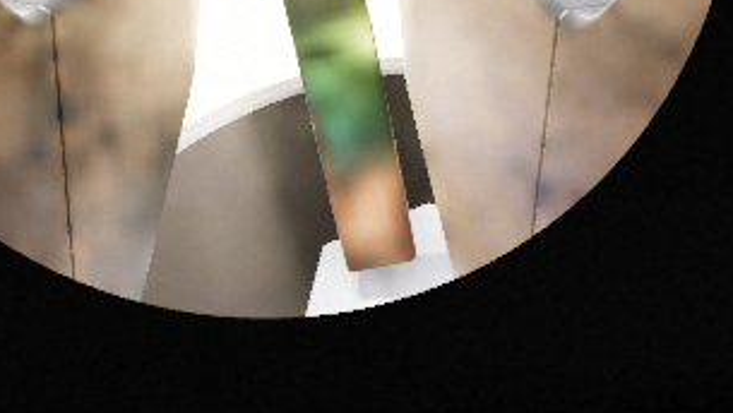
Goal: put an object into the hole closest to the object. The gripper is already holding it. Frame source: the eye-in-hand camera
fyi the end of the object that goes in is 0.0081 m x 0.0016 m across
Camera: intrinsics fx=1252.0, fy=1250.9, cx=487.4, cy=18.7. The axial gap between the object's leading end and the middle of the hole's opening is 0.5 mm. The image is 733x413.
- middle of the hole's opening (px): (418, 275)
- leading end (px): (382, 265)
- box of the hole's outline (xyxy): [357, 252, 480, 298]
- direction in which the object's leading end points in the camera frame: [0.13, 0.86, 0.49]
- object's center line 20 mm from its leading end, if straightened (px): (353, 114)
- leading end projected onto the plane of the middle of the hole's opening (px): (383, 268)

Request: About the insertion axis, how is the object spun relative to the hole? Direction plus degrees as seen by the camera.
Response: CCW 10°

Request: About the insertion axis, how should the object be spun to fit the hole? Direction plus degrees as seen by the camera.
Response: CW 10°

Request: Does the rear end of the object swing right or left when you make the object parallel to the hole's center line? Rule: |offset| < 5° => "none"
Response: none

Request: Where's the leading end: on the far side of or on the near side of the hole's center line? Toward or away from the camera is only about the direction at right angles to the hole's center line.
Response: far side

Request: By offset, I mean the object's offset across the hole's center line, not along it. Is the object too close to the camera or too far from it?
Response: Too far

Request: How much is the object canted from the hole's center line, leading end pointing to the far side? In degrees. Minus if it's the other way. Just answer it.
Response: 3

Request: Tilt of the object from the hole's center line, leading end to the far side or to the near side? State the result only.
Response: far side
